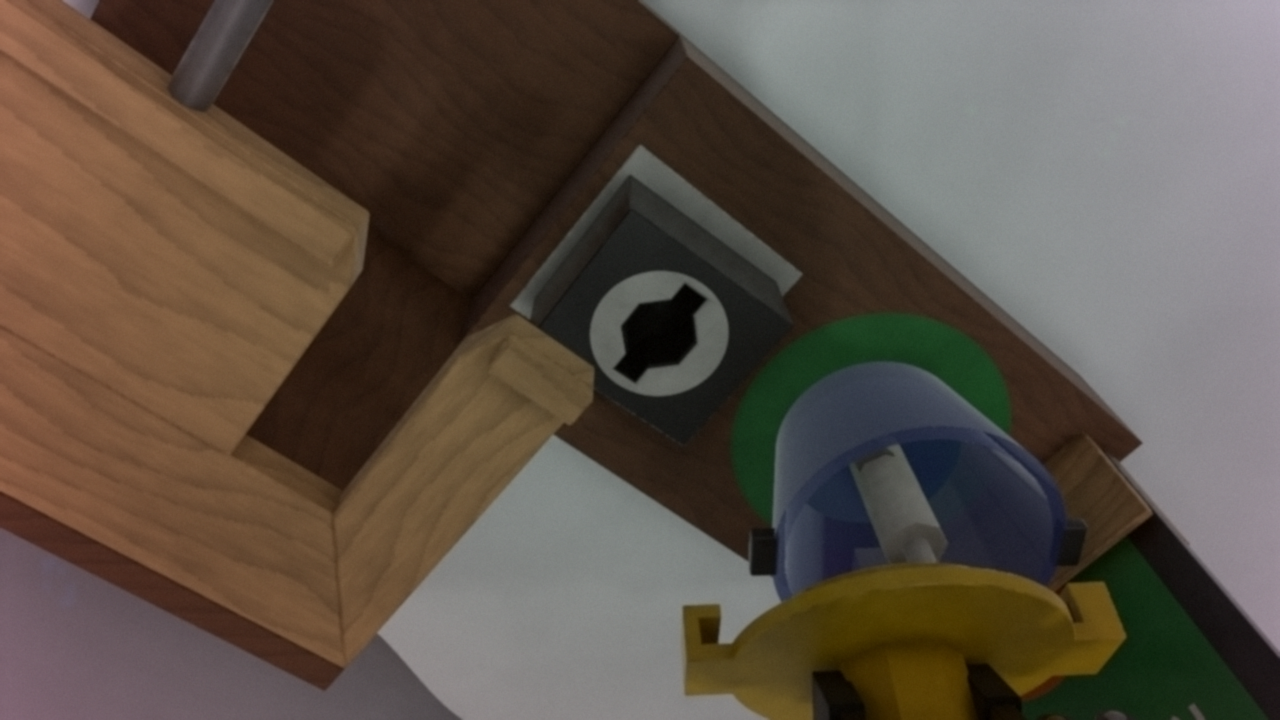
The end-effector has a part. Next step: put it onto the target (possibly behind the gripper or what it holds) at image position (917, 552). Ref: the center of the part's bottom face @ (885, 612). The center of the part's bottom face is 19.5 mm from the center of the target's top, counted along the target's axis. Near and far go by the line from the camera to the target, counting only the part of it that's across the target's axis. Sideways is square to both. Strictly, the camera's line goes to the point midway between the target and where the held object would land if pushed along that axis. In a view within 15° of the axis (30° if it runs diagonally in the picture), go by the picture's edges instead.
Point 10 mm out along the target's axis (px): (930, 581)
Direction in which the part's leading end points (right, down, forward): [-0.03, -0.74, 0.67]
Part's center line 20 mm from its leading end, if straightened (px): (911, 685)
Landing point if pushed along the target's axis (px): (863, 553)
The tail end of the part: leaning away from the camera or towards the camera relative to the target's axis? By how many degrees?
Away, 19°
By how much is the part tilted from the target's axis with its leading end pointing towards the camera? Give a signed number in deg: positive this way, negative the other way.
19
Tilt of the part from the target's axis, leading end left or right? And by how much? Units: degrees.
Right, 7°
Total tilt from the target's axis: 21°
